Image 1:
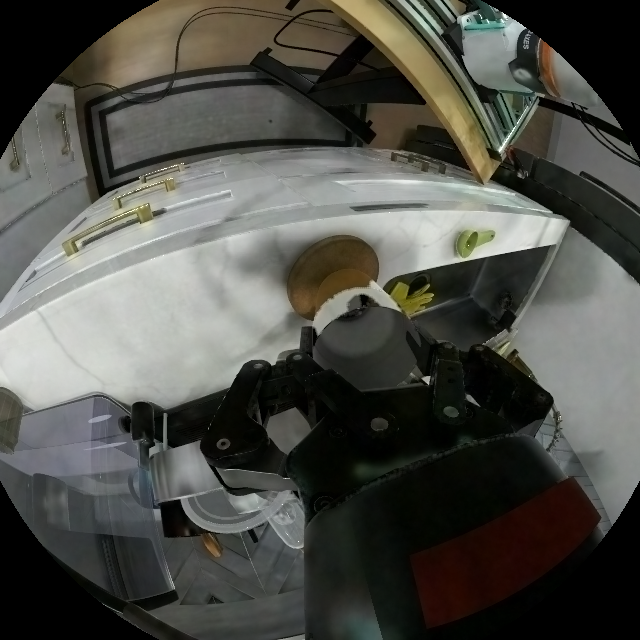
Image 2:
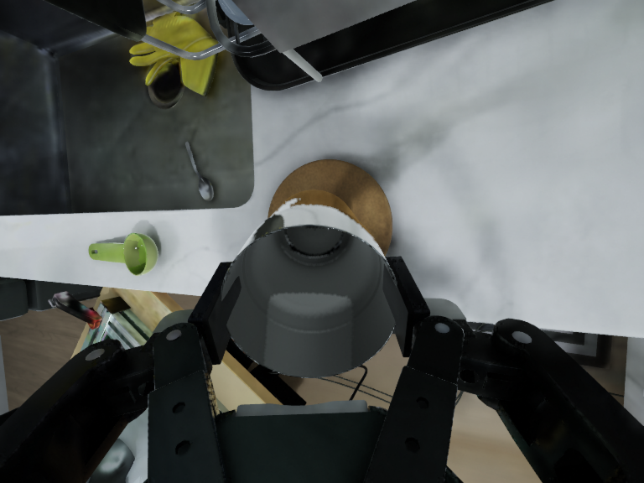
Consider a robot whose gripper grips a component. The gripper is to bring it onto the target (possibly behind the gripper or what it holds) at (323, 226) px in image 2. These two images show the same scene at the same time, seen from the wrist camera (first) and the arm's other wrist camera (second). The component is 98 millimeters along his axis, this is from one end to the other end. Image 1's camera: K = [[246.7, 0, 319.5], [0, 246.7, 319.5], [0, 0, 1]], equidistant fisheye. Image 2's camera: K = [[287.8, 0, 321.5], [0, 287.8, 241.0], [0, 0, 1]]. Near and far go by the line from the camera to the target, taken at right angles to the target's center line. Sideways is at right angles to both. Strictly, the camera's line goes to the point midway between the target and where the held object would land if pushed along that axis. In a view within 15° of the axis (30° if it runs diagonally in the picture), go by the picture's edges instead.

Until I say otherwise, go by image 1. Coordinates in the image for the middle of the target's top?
(337, 284)
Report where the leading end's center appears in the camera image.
(346, 295)
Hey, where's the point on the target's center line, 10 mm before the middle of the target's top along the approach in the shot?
(342, 290)
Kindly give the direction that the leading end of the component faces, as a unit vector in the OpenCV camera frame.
[-0.04, -0.47, 0.88]
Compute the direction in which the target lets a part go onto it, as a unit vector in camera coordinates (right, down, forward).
[-0.39, -0.65, 0.65]
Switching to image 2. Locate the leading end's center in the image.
(314, 227)
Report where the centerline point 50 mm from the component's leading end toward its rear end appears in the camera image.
(313, 257)
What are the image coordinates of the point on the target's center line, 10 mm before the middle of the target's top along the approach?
(319, 226)
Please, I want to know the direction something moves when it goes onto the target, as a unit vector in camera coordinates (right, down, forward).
[0.35, -0.08, 0.93]
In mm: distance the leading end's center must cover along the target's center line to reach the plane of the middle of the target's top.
18.6 mm
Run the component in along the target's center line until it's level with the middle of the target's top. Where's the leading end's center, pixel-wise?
(323, 226)
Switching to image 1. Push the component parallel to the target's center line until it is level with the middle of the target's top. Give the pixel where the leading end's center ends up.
(337, 284)
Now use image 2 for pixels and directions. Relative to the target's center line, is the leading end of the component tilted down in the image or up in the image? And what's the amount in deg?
up, 18°
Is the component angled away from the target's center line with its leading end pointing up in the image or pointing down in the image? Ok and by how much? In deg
up, 18°
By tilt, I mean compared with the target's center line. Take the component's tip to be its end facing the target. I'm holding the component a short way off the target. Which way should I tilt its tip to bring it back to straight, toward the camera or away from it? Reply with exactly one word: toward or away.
toward
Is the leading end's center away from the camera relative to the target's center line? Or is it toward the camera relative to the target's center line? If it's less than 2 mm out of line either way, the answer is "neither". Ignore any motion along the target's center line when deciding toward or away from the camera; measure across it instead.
neither
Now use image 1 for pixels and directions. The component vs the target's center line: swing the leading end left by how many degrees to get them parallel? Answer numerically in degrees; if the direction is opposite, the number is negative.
7
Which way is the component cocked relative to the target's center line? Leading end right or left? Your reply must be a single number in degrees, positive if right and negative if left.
7
